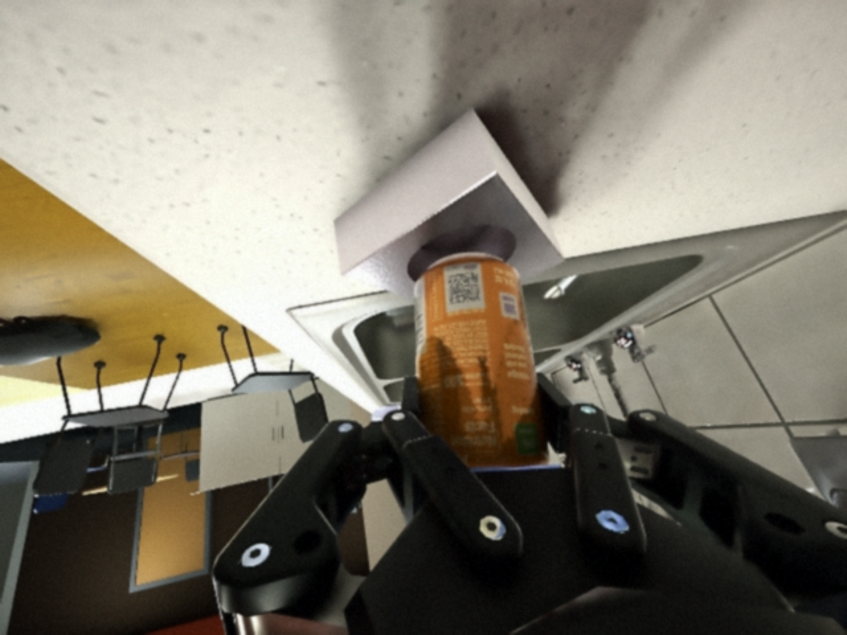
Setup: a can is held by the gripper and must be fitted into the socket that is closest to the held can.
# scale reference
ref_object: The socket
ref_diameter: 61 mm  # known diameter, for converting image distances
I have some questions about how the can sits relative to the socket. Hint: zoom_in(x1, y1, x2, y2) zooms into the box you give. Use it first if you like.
zoom_in(290, 90, 710, 510)
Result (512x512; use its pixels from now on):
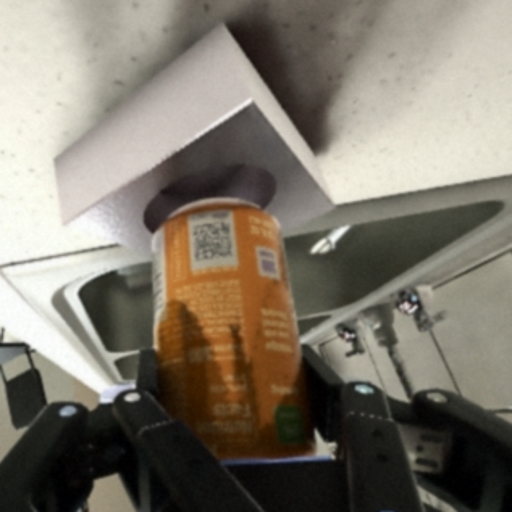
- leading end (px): [214, 225]
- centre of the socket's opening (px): [209, 207]
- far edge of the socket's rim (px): [217, 234]
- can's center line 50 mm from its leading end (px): [224, 332]
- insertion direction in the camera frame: [-0.21, -0.91, 0.35]
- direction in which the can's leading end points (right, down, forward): [-0.03, -0.93, 0.37]
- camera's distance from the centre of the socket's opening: 18.1 cm
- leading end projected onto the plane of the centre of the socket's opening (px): [210, 212]
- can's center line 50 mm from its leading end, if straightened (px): [244, 330]
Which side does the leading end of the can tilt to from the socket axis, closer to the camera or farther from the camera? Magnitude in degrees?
farther, 4 deg
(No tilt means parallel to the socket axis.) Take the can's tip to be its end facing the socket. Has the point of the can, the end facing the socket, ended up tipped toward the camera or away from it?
Away from it
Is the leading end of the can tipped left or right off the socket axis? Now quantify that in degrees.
right, 9 deg
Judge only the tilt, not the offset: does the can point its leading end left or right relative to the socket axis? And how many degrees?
right, 9 deg
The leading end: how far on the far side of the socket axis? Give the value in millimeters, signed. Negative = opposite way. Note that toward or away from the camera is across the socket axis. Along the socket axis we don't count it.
4.5
